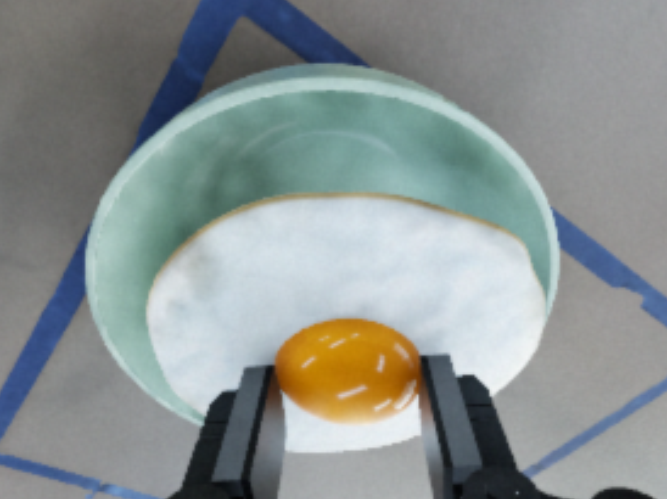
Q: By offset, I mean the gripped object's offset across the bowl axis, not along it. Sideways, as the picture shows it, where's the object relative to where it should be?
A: Too far right
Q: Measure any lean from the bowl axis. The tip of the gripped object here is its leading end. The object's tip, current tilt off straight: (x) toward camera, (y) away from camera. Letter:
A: x
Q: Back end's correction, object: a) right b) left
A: a
